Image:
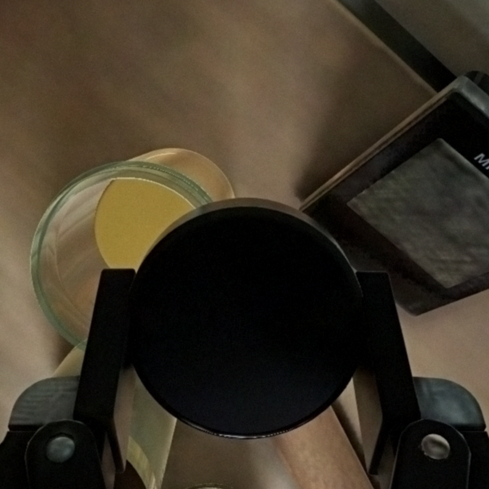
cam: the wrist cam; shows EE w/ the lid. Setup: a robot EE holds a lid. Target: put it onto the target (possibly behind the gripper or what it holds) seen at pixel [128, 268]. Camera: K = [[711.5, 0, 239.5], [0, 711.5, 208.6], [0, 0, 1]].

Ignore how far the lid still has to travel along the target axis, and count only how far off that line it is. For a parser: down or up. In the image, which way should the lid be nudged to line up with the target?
up

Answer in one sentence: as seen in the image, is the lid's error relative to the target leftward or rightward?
Its error is rightward.

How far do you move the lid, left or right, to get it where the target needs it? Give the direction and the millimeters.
27 mm left

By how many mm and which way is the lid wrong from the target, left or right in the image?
27 mm right
